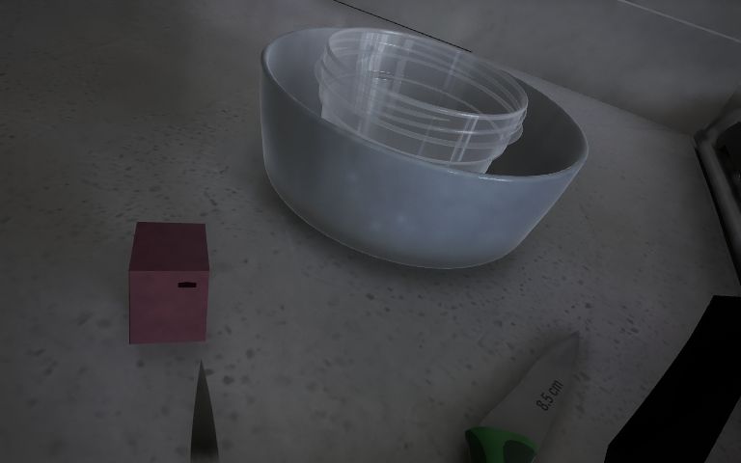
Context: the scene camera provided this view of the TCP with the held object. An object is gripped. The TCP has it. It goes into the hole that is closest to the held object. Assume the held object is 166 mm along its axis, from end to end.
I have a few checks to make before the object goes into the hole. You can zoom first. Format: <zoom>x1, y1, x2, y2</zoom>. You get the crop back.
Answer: <zoom>100, 223, 340, 463</zoom>
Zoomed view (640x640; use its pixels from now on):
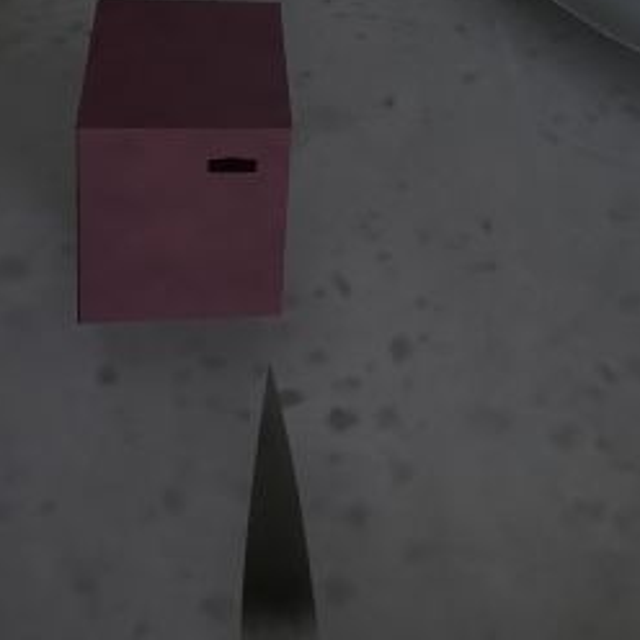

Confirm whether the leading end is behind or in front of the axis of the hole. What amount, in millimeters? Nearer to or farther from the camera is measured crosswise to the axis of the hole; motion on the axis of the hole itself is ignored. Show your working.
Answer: Leading end at (270, 367), hole at (232, 164)
Gap along the axis ≈ 33.3 mm
Pushed straight in, it lands at (260, 189)
Its miss has a component of 26.2 px away from the viewer
Scale that way ≈ 7.71 px/mm
Offset = 26.2 / 7.71 = 3.4 mm
Answer: 3.4 mm behind

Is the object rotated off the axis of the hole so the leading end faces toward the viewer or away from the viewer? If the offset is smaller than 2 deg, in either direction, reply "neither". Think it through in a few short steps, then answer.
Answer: Leading end at (270, 367)
20 mm back along its center line: (275, 524)
If it were straight, that would be at (278, 514)
The difference has a component of 10.4 px away from the viewer
At about 9.41 px/mm, that's 10.4 / 9.41 = 1.1 mm
Its back end leans asin(1.1 / 20) = 3° that way, so its leading end points toward the viewer
Answer: toward

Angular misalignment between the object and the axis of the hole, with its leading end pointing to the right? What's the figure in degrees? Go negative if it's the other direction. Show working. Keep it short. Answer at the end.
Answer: Leading end at (270, 367)
20 mm back along its center line: (275, 524)
If it were straight, that would be at (278, 514)
The difference has a component of 3.6 px to the left
At about 12.77 px/mm, that's 3.6 / 12.77 = 0.3 mm
Its back end leans asin(0.3 / 20) = 1° that way, so its leading end points to the right
Answer: 1

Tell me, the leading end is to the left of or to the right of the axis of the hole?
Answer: right

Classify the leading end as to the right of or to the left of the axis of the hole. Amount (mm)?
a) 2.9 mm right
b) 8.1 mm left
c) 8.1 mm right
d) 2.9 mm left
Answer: a
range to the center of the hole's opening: 17.5 cm
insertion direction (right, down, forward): [-0.30, -0.41, 0.86]
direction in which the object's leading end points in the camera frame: [-0.28, -0.46, 0.84]
